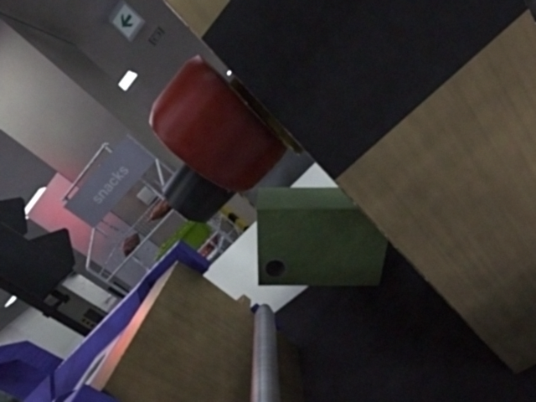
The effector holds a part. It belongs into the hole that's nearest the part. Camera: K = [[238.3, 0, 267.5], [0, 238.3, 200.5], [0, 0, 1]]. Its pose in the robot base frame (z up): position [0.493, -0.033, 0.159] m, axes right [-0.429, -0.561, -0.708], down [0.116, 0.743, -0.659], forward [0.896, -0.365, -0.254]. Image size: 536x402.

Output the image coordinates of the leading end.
(264, 308)
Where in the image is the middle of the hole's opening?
(275, 268)
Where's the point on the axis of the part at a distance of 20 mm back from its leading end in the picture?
(265, 346)
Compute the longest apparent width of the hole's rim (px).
20
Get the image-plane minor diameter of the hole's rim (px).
17
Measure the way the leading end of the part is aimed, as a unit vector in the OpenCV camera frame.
[-0.02, -0.21, 0.98]
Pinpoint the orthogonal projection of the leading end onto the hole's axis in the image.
(276, 298)
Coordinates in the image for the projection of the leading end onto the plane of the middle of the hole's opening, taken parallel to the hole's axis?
(264, 277)
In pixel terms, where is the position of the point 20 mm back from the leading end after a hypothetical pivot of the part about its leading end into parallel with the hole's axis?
(264, 353)
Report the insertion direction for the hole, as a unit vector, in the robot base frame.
[0.80, -0.60, 0.00]
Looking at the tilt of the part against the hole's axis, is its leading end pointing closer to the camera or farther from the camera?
farther
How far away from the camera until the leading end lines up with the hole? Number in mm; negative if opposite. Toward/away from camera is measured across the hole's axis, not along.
-5
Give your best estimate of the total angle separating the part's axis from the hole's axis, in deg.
8.8
